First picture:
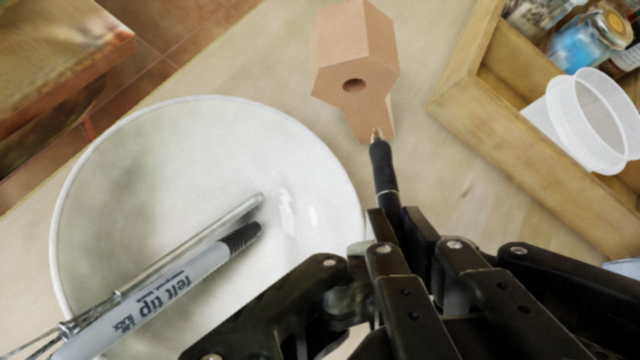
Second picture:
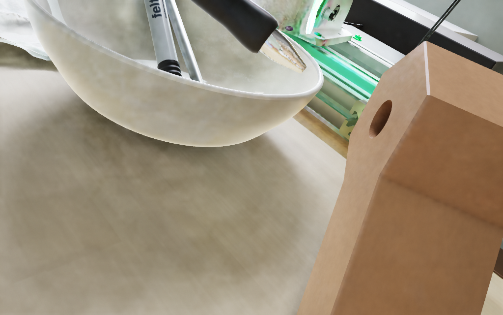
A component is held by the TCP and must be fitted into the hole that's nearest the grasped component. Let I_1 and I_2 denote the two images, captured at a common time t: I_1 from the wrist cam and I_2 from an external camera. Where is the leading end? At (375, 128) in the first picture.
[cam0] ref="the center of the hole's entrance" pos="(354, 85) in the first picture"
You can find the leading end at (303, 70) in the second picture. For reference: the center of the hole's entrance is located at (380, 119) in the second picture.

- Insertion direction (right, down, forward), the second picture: [0.92, 0.39, 0.05]
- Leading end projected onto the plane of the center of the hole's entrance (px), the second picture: (395, 109)
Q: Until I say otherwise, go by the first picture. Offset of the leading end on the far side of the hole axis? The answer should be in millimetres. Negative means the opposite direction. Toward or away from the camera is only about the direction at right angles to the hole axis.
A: -2.1
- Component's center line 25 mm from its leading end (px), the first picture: (381, 162)
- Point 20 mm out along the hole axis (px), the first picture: (356, 115)
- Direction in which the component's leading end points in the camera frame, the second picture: [0.78, 0.63, 0.08]
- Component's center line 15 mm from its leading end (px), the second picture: (265, 37)
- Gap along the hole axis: 30.6 mm
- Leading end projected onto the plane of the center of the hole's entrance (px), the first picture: (370, 81)
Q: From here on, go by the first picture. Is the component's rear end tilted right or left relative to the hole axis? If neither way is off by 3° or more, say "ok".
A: ok
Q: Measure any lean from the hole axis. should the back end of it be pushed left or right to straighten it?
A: left
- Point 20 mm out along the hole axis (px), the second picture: (325, 95)
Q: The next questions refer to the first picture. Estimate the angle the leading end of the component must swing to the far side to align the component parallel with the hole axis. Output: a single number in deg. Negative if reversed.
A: -16
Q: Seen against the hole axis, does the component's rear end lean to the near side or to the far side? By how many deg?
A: 16° to the near side
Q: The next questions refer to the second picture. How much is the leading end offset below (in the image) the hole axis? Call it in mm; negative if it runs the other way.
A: -4.5
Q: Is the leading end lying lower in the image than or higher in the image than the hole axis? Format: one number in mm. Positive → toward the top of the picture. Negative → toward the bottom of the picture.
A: 4.5
